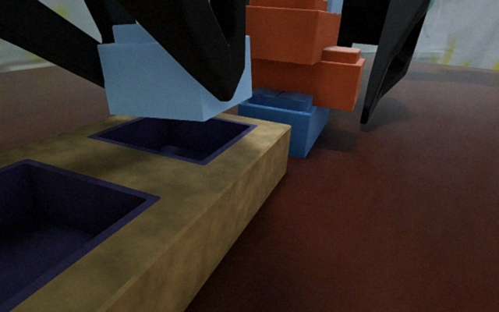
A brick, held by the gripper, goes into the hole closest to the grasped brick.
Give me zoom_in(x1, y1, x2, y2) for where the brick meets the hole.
zoom_in(0, 0, 300, 300)
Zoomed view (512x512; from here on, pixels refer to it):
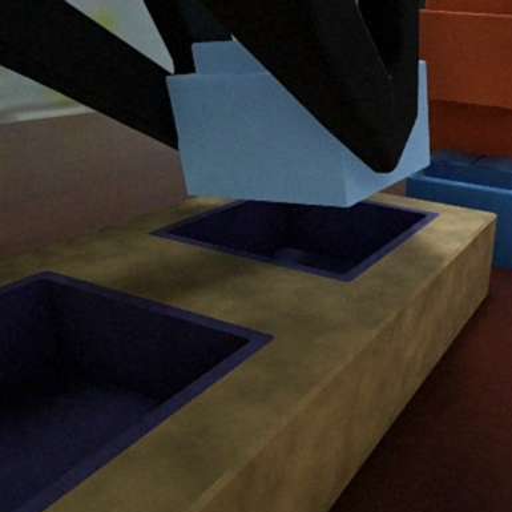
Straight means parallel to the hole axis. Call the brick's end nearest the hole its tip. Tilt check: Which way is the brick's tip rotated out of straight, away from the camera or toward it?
The tip is rotated 3° toward the camera.
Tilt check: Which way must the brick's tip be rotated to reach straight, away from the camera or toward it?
The tip must be rotated 3° away from the camera.
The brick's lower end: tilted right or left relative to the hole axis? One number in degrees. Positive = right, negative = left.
6
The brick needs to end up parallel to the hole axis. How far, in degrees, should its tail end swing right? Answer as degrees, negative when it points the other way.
6
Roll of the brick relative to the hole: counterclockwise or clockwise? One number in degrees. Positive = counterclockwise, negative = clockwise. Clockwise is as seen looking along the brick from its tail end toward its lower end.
-1
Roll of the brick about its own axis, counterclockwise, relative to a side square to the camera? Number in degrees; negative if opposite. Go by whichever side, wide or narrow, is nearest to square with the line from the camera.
-35
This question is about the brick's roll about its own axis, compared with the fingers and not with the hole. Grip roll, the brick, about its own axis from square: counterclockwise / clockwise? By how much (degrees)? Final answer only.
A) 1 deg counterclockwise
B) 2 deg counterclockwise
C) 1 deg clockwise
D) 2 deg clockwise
D
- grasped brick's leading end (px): (317, 179)
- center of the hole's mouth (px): (307, 222)
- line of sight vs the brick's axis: 78 deg
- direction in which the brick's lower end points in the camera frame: [0.04, 0.93, 0.37]
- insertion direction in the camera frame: [-0.07, 0.92, 0.39]
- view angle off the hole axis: 71 deg
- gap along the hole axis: 0.9 cm
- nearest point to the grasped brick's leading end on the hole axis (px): (307, 178)
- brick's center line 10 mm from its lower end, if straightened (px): (316, 123)
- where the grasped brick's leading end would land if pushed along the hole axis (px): (317, 223)
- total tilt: 7 deg
